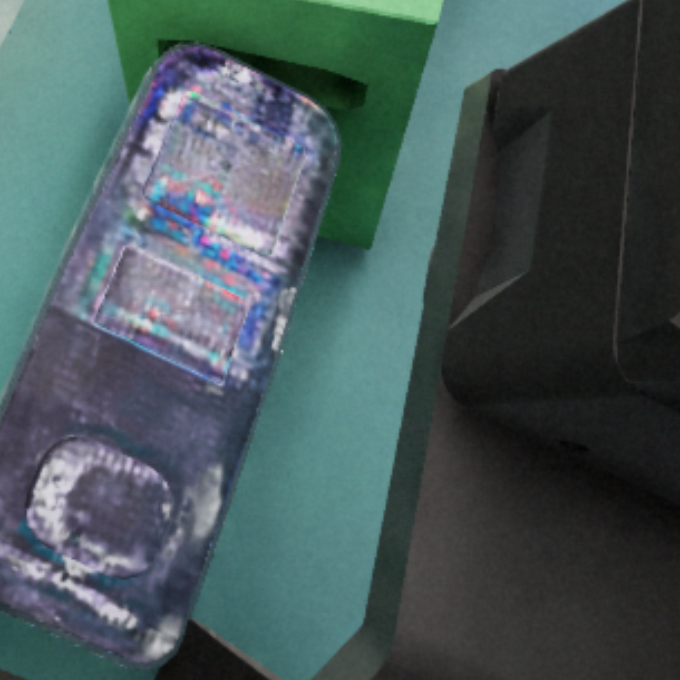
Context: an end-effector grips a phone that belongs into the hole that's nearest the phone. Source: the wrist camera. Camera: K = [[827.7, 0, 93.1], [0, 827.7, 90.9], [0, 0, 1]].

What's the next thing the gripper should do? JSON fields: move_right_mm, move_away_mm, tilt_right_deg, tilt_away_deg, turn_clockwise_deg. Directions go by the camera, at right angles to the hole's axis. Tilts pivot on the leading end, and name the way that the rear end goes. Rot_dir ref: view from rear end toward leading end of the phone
{"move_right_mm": 0.0, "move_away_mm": 0.5, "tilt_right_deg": 2, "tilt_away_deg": -7, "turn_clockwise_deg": -26}
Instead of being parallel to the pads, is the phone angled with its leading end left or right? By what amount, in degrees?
Right, 1°
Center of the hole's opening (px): (257, 73)
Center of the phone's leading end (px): (256, 77)
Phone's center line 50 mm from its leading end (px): (178, 280)
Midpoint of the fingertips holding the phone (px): (54, 601)
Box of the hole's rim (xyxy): [157, 39, 367, 108]
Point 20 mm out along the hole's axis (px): (232, 145)
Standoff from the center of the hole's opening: 1.6 mm
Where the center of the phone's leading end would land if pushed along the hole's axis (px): (258, 72)
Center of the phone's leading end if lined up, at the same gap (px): (255, 78)
